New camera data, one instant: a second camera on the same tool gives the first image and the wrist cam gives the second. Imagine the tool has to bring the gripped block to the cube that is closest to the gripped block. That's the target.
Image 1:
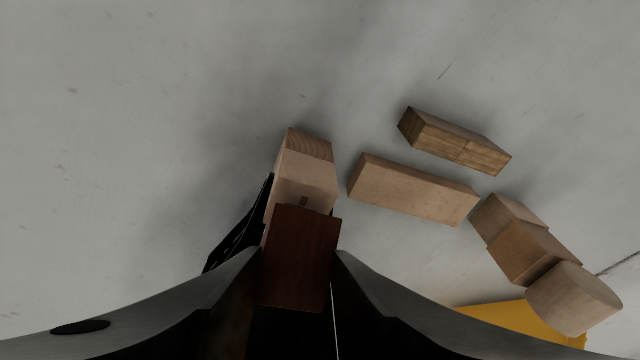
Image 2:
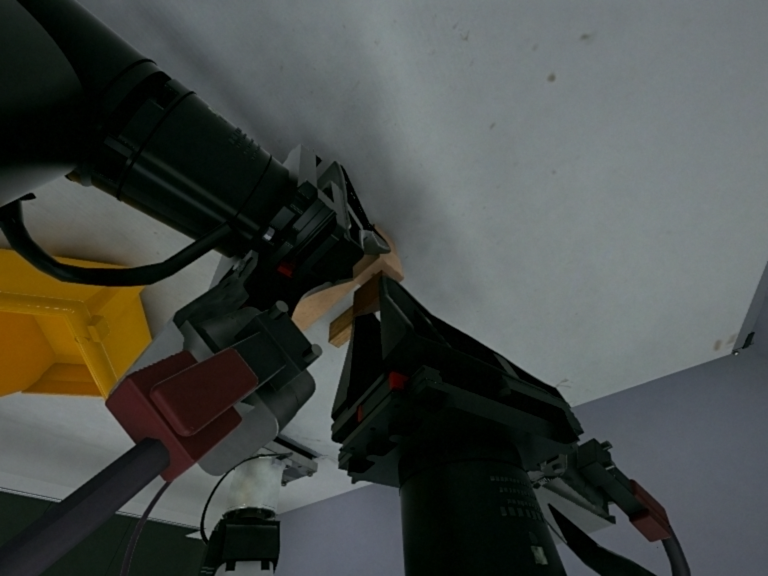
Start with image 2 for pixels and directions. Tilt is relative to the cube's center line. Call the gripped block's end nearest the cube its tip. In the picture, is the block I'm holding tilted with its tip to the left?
No
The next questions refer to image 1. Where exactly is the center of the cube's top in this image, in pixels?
[299, 209]
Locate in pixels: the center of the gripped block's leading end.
[299, 232]
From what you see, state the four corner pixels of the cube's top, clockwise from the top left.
[278, 176], [340, 194], [318, 237], [261, 223]
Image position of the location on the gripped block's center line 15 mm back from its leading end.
[299, 260]
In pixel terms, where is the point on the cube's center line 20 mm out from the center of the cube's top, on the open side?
[298, 239]
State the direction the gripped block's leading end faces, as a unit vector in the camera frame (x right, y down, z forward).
[-0.06, -0.59, 0.81]
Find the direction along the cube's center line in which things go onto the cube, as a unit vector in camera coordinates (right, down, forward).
[-0.04, -0.55, 0.84]
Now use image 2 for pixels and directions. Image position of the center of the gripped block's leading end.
[380, 291]
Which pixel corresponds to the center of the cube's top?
[379, 279]
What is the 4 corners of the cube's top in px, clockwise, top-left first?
[352, 280], [380, 256], [405, 278], [378, 300]
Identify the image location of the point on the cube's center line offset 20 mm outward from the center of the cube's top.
[381, 295]
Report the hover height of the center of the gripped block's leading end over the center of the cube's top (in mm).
14.8
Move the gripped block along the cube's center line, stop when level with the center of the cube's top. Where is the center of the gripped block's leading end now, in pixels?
[378, 279]
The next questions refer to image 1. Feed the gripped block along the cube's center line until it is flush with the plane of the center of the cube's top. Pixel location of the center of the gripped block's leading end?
[300, 210]
